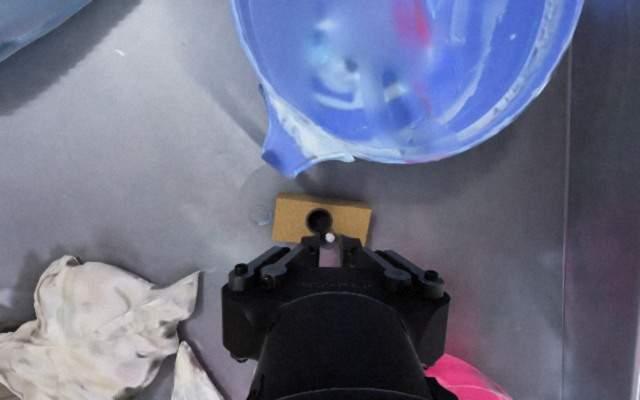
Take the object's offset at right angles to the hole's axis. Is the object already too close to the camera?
No
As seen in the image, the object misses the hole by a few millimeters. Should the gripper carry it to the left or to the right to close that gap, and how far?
To the left, 3.4 mm
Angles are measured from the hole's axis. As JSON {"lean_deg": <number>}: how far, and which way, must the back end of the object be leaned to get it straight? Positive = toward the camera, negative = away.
{"lean_deg": -22}
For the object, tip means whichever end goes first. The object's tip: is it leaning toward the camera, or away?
away
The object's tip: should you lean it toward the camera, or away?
toward
